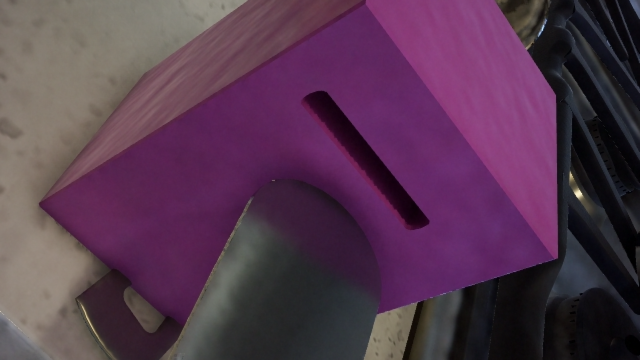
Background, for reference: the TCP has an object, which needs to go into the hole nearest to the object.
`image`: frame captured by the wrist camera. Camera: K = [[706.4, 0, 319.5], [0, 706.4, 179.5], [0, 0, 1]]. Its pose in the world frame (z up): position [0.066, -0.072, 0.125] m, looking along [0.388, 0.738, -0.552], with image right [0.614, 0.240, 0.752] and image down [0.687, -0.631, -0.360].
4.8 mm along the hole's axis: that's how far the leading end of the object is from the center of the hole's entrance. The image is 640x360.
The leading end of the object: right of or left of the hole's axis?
Left

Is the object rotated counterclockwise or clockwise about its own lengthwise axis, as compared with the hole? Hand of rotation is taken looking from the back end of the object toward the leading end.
Counterclockwise

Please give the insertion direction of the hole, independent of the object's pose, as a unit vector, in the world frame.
[0.00, 1.00, 0.00]

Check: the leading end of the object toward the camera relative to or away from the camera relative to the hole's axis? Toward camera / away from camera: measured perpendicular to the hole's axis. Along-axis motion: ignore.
Away

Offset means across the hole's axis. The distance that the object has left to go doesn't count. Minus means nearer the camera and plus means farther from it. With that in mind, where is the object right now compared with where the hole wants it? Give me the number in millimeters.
+6.1 mm

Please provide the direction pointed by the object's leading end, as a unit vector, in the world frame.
[0.01, 1.00, 0.04]

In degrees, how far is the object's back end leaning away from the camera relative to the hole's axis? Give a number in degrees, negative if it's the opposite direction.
1

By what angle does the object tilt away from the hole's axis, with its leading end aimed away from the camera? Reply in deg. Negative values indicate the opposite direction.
-1

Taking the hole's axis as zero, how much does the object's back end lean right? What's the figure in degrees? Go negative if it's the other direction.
-2

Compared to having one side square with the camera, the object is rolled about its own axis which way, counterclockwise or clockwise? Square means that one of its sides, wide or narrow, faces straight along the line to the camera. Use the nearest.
Clockwise

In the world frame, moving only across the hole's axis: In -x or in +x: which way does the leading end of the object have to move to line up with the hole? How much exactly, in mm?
-x, 1.6 mm

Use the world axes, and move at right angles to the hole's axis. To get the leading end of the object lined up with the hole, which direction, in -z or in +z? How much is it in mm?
+z, 6.5 mm

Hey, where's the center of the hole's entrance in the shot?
(367, 164)

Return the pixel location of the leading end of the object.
(337, 204)

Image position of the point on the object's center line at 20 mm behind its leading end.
(300, 295)

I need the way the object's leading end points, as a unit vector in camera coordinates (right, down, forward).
[0.28, -0.64, 0.72]

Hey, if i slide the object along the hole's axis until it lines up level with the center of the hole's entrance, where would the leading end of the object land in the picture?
(343, 185)

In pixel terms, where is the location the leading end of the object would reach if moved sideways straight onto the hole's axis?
(362, 183)
